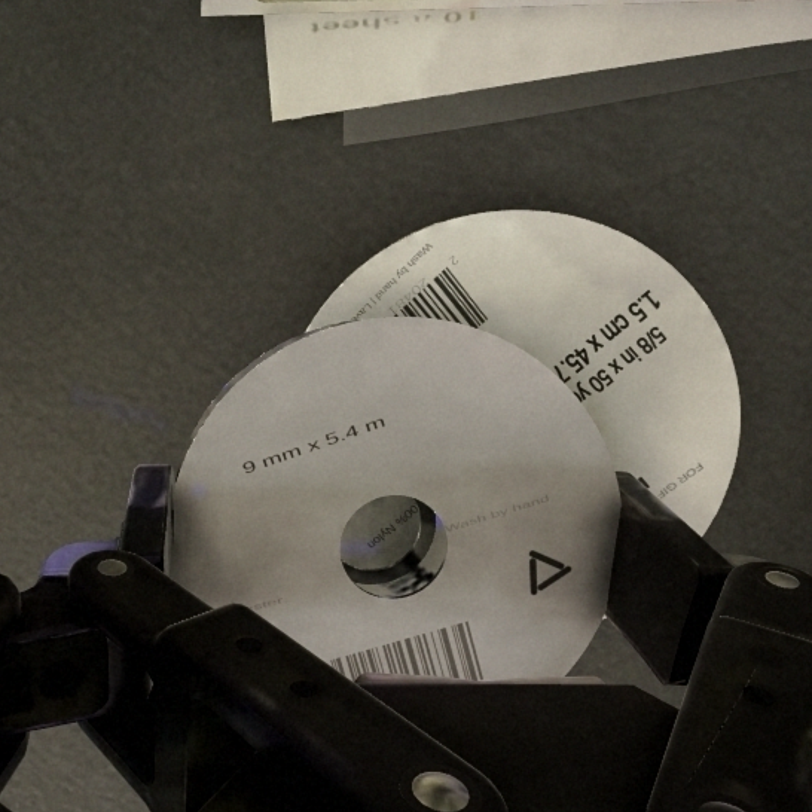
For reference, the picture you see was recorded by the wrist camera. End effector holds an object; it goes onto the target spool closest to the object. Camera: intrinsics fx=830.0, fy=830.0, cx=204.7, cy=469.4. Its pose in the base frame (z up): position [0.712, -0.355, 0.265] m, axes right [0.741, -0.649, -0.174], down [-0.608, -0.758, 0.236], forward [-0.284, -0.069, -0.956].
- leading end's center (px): (372, 523)
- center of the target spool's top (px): (497, 441)
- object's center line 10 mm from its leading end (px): (382, 536)
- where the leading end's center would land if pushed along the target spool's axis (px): (370, 491)
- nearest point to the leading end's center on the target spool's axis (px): (518, 467)

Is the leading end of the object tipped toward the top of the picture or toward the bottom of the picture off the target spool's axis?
down

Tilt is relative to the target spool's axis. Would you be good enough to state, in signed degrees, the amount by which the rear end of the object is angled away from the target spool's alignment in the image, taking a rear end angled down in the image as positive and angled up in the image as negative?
-3°

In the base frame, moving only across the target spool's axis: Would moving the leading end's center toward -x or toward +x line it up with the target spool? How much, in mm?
+x, 29.2 mm

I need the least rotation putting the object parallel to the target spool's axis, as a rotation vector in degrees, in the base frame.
[-4, -9, 0]

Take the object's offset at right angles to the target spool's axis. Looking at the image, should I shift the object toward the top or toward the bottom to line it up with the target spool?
Shift it toward the top of the image.

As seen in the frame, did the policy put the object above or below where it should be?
Below

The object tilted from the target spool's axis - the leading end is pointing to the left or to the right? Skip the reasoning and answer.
left

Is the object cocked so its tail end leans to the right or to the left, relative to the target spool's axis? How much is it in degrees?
right, 10 degrees

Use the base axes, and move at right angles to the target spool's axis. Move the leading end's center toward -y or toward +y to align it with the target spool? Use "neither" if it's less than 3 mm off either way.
-y
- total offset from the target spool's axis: 30.3 mm
